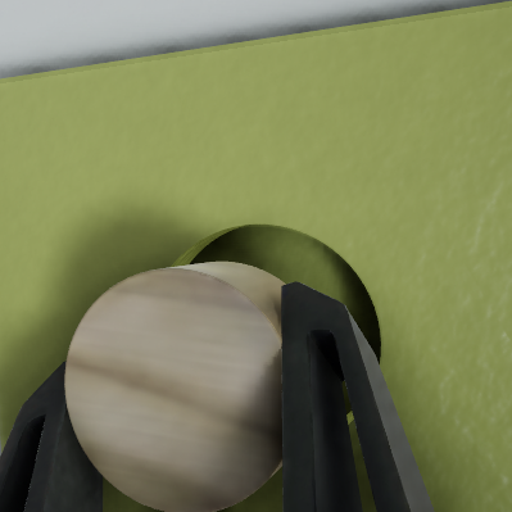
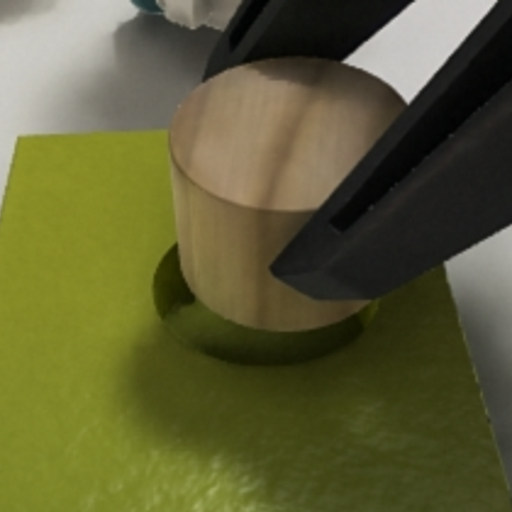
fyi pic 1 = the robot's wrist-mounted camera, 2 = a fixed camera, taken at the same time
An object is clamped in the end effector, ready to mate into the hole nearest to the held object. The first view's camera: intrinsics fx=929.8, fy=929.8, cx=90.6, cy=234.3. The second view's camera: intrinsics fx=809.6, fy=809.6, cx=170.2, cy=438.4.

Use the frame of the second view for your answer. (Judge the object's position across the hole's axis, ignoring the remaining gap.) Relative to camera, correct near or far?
Far
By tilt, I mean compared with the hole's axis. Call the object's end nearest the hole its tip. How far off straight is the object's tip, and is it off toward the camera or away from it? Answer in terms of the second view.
4.6°, away from the camera
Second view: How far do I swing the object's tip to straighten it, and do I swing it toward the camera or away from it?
4.6°, toward the camera
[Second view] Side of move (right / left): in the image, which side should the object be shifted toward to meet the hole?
Left
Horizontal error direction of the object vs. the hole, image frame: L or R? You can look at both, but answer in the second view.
R
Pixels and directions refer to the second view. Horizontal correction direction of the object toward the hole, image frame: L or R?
L
